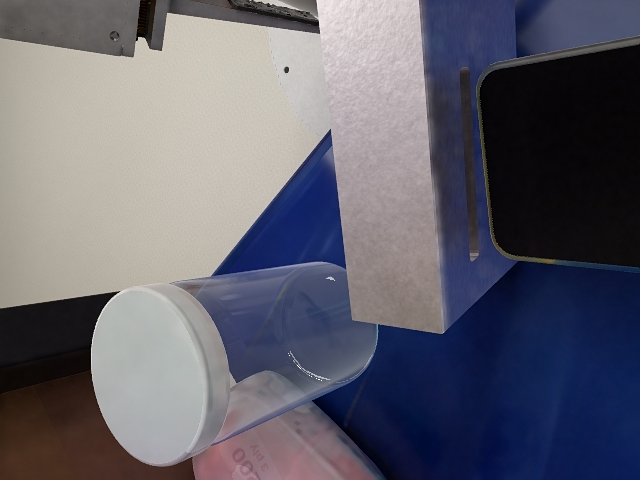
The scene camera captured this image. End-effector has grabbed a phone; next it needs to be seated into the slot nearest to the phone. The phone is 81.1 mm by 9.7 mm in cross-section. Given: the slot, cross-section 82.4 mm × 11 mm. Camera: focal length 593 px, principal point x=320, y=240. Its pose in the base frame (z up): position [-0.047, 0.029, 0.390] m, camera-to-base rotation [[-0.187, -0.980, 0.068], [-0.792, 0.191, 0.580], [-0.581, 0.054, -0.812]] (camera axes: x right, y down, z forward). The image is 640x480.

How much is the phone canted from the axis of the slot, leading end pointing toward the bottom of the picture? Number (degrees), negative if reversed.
1
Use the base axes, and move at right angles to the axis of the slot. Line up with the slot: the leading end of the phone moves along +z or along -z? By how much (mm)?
2 mm +z
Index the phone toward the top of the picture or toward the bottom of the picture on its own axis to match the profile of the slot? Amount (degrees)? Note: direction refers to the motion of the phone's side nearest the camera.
1° up
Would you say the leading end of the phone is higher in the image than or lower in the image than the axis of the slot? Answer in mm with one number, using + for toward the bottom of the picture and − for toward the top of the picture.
-1
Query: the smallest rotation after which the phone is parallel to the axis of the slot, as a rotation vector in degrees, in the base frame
[14, -3, 0]
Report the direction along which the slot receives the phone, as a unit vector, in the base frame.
[0.24, 0.97, 0.00]
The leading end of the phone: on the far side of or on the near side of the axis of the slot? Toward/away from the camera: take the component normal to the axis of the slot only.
far side
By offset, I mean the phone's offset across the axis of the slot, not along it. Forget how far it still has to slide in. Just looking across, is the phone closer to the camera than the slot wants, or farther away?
farther away
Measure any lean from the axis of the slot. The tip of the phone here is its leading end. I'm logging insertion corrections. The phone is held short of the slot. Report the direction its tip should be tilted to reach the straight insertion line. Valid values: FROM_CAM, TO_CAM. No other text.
TO_CAM
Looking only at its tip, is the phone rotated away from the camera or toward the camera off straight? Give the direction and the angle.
Away from the camera, 14°
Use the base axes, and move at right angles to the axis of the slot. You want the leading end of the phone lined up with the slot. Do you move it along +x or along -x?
-x
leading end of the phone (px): x=487, y=164
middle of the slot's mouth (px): x=469, y=167
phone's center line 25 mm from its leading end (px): x=542, y=162
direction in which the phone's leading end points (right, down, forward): [-0.64, -0.07, 0.76]
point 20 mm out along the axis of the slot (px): x=517, y=166
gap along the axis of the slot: 7 mm
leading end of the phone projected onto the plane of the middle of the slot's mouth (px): x=471, y=164
